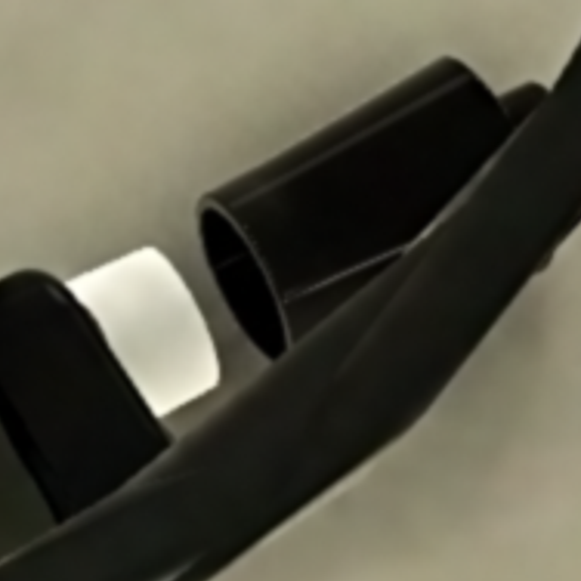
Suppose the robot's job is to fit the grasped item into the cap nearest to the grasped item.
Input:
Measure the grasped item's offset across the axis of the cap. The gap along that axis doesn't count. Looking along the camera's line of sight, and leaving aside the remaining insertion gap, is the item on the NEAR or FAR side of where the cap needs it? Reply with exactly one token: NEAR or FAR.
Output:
NEAR

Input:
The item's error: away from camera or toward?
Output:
Toward the camera.
